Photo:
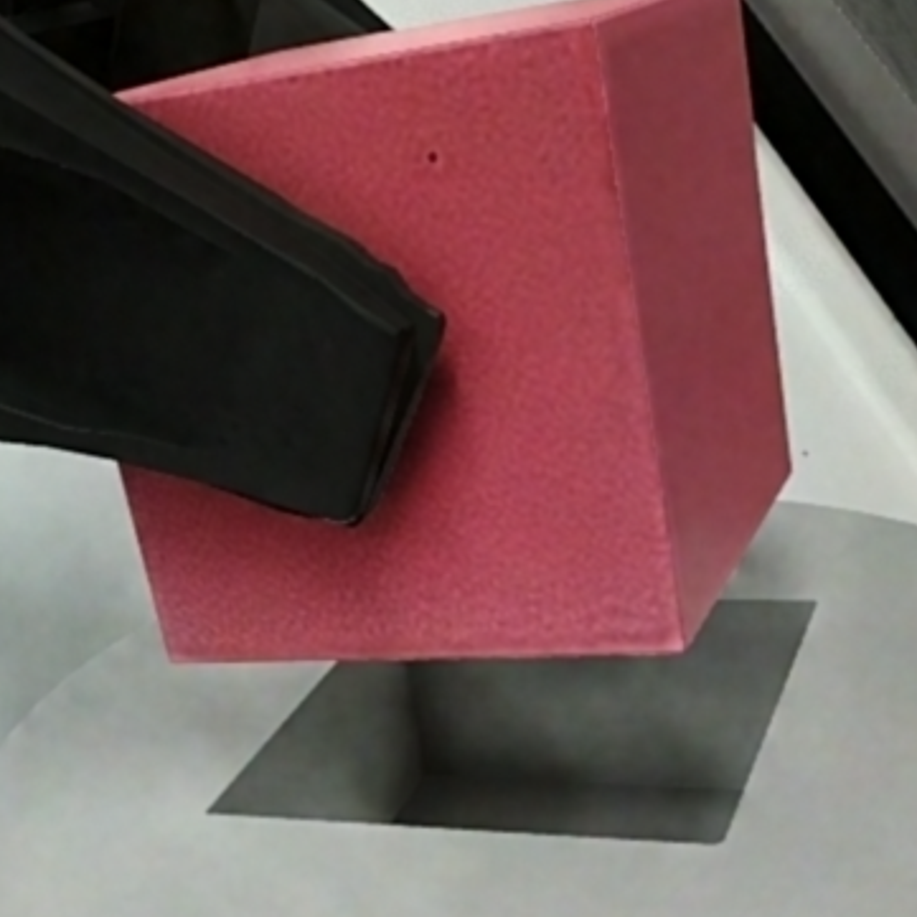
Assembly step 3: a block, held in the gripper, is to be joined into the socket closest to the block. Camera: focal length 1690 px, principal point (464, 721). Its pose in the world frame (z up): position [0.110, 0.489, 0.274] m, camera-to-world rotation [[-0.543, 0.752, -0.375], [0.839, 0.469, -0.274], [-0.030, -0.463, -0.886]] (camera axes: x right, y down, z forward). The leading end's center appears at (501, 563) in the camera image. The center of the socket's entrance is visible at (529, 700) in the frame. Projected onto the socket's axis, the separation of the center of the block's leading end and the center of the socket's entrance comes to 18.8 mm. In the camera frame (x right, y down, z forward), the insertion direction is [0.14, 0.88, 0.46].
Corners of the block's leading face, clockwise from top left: (167, 666), (372, 499), (794, 473), (685, 656)

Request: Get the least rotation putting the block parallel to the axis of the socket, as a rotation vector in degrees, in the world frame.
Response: [-3, 2, 0]

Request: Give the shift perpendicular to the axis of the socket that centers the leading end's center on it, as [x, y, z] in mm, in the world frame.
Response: [-0.7, 0.8, 0.0]
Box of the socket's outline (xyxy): [201, 596, 818, 846]
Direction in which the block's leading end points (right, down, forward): [0.17, 0.90, 0.39]

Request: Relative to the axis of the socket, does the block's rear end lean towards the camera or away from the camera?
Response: Away
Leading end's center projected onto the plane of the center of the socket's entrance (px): (521, 701)

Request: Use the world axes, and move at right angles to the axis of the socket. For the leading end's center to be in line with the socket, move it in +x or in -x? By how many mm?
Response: 0.7 mm -x
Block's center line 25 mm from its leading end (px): (466, 359)

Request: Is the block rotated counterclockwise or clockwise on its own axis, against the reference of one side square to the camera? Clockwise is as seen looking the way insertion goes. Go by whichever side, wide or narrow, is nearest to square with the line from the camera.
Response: Clockwise

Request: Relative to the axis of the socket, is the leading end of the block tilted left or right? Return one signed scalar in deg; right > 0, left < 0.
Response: 1.2
